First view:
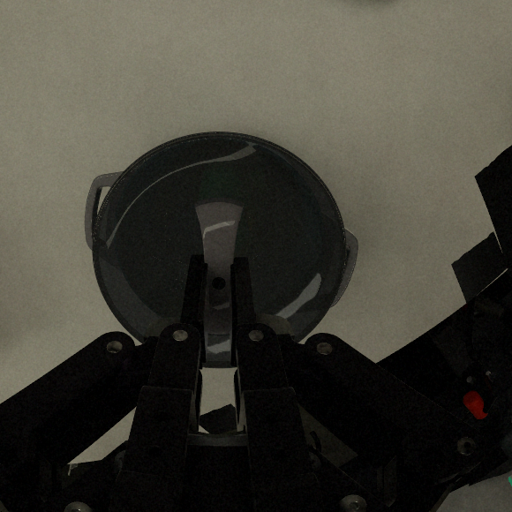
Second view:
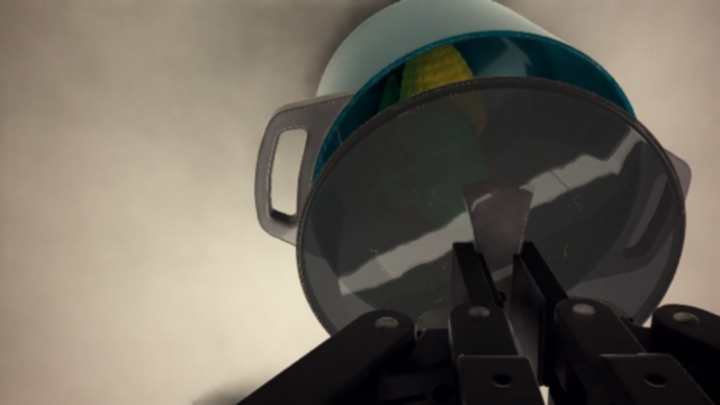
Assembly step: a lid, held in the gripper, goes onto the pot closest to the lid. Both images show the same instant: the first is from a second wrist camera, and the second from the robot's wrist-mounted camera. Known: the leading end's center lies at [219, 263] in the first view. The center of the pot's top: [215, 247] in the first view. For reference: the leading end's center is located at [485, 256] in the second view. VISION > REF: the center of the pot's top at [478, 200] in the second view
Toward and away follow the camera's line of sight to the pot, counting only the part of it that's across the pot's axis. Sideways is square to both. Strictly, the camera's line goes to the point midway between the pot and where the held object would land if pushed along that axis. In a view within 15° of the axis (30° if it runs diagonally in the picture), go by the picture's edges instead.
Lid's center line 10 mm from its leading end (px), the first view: [218, 273]
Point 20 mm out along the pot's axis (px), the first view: [210, 263]
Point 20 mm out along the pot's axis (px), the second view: [495, 232]
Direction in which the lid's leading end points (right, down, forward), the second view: [0.02, -0.52, 0.86]
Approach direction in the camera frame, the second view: [-0.08, -0.49, 0.87]
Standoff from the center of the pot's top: 27.4 mm
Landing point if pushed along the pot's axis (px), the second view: [463, 210]
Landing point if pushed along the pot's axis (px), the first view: [225, 241]
